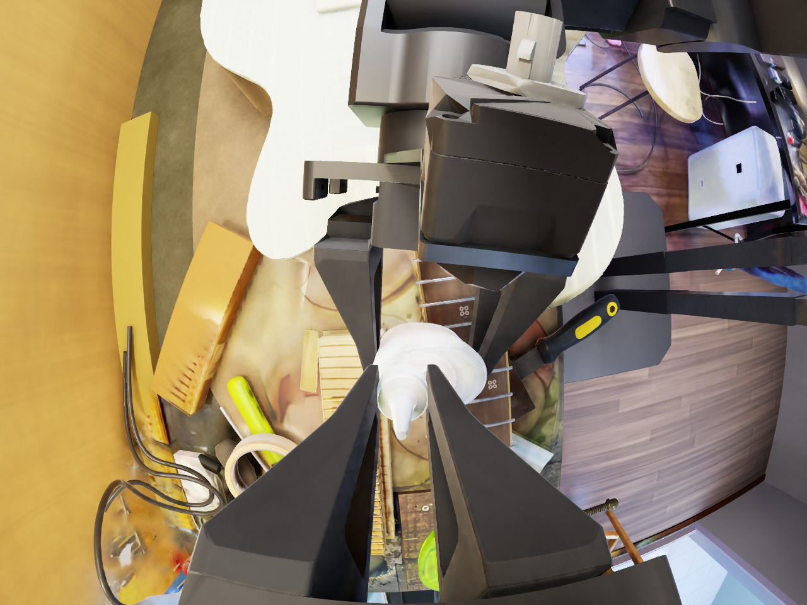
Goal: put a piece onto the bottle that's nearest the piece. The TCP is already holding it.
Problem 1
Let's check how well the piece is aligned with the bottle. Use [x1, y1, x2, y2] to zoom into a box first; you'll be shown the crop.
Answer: [350, 320, 500, 470]
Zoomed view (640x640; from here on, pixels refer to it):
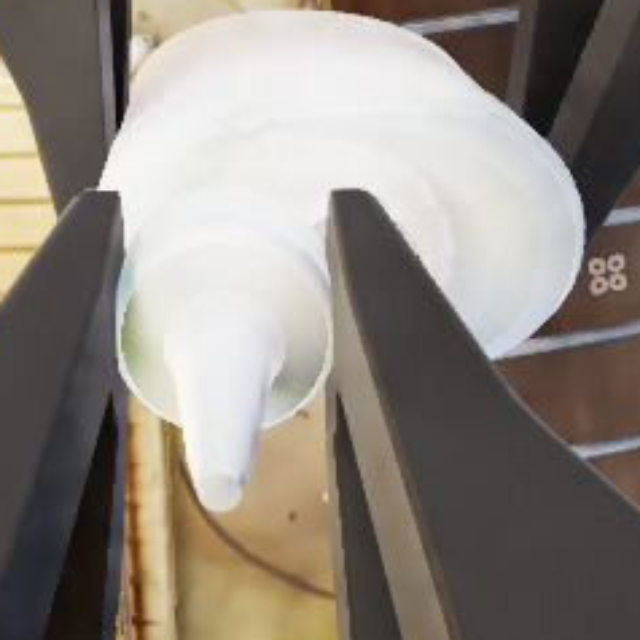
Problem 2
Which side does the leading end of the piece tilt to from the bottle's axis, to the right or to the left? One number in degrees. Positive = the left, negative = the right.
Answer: -1
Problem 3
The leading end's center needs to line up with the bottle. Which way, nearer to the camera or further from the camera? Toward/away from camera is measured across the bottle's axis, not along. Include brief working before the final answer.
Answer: Leading end at (225,287), bottle at (351,283)
Gap along the axis ≈ 2.9 mm
Pushed straight on, it lands at (225,277)
Its miss has a component of 24.0 px nearer to the camera
Scale that way ≈ 12.08 px/mm
Offset = 24.0 / 12.08 = 2.0 mm
So: further
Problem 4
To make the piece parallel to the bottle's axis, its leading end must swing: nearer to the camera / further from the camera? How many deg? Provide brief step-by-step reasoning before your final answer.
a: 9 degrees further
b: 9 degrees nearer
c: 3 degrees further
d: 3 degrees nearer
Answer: Leading end at (225,287)
30 mm back along its center line: (221,452)
If it were straight, that would be at (225,427)
The difference has a component of 24.6 px further from the camera
At about 15.78 px/mm, that's 24.6 / 15.78 = 1.6 mm
Its back end leans asin(1.6 / 30) = 3° that way, so its leading end points nearer to the camera
So: c
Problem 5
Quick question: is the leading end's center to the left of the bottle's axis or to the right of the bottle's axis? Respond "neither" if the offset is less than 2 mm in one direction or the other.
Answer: left
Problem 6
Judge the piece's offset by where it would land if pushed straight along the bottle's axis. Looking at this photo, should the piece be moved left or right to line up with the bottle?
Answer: It should be moved right.
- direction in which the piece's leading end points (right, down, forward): [0.01, -0.09, 1.00]
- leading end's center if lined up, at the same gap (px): (354,293)
